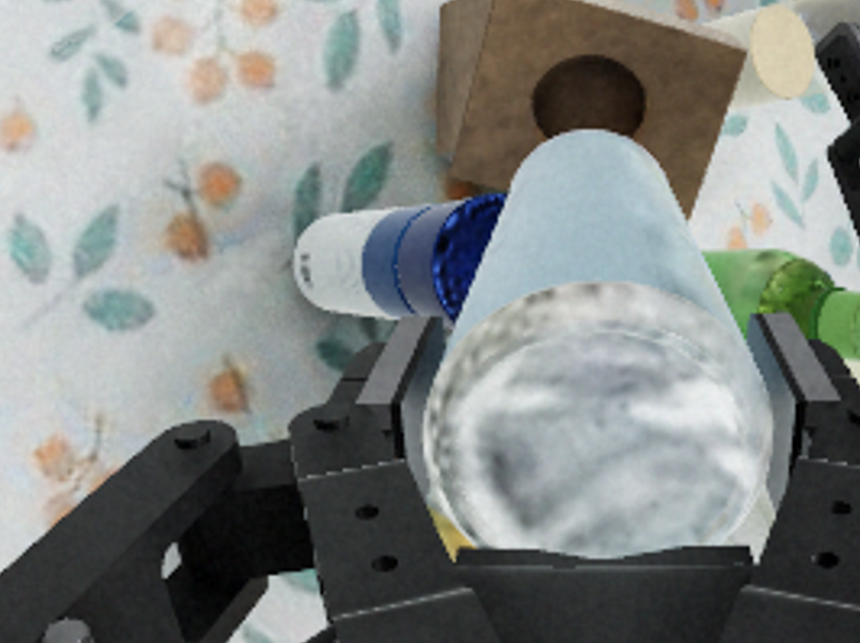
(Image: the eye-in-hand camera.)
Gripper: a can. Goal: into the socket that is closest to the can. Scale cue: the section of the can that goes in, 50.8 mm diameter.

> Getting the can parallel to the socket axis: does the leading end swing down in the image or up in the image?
Up
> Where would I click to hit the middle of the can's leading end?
(590, 210)
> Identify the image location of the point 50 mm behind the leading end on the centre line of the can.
(592, 260)
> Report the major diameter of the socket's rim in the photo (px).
121 px
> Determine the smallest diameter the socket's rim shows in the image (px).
116 px
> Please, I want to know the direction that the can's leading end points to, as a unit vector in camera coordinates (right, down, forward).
[-0.01, -0.35, 0.94]
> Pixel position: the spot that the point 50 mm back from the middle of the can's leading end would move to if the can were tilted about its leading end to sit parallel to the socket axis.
(591, 278)
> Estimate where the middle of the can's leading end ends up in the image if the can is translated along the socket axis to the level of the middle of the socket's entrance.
(587, 113)
